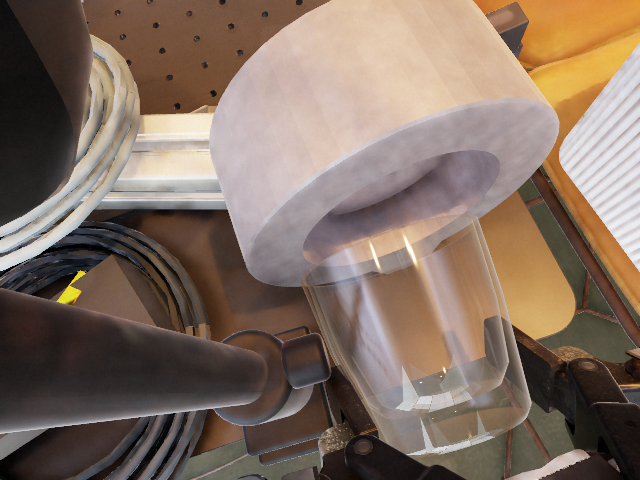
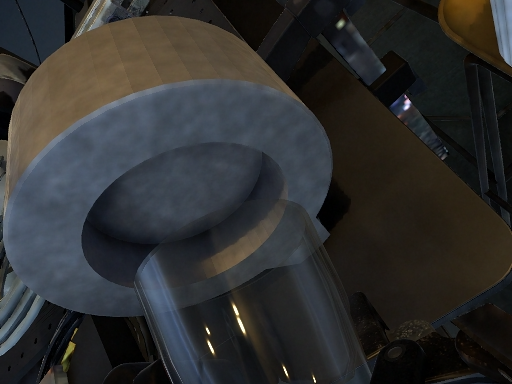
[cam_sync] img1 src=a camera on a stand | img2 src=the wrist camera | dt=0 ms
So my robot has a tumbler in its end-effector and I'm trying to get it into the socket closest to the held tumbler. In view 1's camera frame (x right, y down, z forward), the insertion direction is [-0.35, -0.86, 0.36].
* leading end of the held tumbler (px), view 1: (388,255)
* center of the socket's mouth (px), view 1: (400,217)
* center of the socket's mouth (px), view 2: (195,227)
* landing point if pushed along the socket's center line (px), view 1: (382,244)
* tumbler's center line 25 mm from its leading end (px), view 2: (252,314)
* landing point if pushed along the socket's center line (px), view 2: (223,249)

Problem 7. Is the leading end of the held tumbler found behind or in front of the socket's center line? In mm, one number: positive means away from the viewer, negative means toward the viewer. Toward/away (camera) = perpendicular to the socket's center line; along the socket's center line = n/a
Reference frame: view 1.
20.5

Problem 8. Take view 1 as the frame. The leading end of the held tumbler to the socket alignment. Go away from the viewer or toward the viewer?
toward

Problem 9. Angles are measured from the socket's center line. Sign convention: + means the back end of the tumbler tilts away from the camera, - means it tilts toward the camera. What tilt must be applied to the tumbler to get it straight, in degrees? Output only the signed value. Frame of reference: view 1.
-4
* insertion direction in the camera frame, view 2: [-0.40, -0.67, 0.63]
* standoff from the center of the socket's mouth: 5.5 mm

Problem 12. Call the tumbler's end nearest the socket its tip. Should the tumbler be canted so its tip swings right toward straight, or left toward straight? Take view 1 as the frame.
Left

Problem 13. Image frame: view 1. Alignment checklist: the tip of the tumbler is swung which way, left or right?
right
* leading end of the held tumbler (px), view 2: (228,259)
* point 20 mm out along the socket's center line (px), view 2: (212,269)

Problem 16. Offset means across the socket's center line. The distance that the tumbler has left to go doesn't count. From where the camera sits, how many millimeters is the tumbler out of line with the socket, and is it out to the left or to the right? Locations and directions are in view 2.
6.9 mm, to the right

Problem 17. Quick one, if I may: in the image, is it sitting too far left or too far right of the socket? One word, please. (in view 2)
right
